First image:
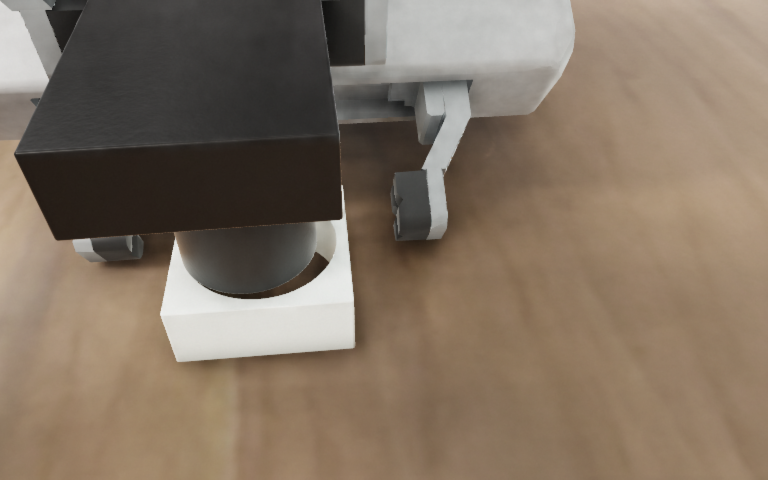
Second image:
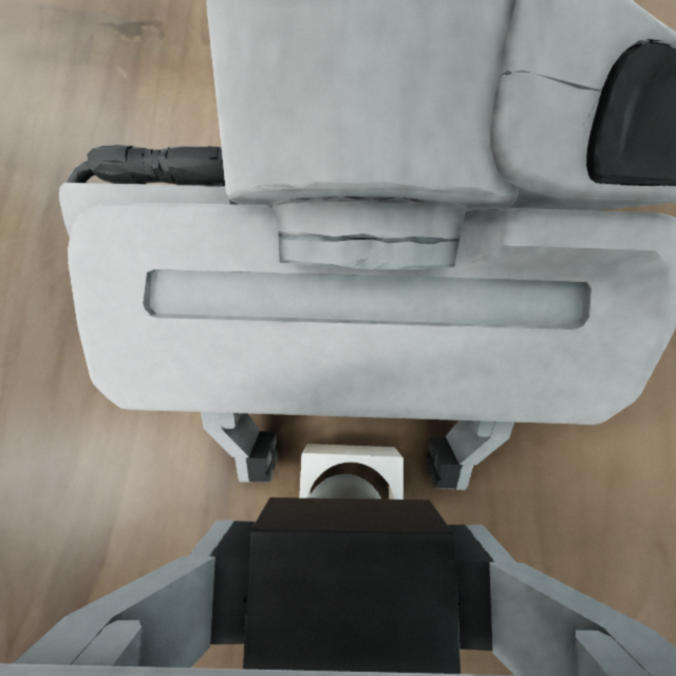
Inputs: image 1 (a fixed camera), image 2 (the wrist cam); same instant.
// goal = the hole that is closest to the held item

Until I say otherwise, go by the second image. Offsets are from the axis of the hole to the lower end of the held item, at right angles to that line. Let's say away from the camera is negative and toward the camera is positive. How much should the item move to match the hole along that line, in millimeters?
+1.7 mm

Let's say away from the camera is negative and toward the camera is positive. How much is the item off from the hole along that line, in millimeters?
-1.7 mm

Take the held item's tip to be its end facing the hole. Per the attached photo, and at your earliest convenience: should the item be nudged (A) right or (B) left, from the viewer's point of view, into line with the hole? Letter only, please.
A

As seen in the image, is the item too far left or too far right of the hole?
Too far left
